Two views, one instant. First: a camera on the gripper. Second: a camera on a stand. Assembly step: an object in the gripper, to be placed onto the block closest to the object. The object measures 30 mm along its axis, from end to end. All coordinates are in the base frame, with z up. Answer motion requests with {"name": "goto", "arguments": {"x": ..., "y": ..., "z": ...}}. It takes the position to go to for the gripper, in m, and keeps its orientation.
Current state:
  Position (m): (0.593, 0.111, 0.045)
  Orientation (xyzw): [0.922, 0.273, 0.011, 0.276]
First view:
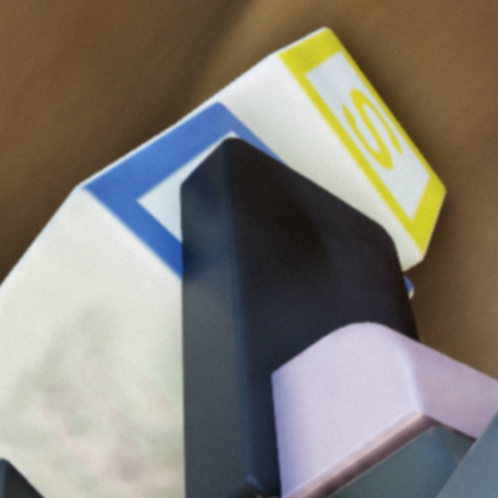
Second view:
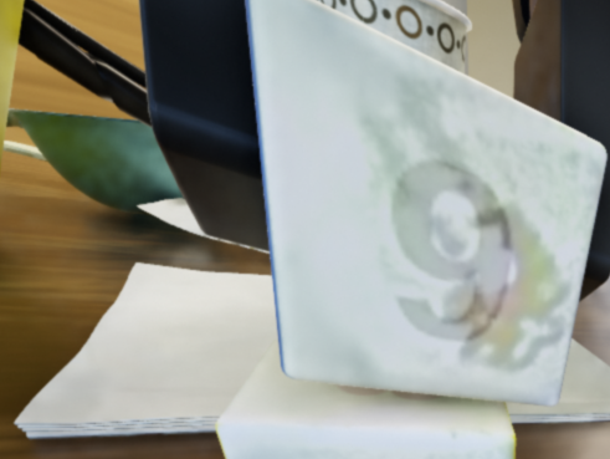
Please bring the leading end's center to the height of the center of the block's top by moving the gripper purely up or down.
{"name": "goto", "arguments": {"x": 0.593, "y": 0.111, "z": 0.042}}
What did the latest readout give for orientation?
[0.922, 0.273, 0.011, 0.276]
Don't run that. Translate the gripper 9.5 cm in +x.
{"name": "goto", "arguments": {"x": 0.688, "y": 0.111, "z": 0.045}}
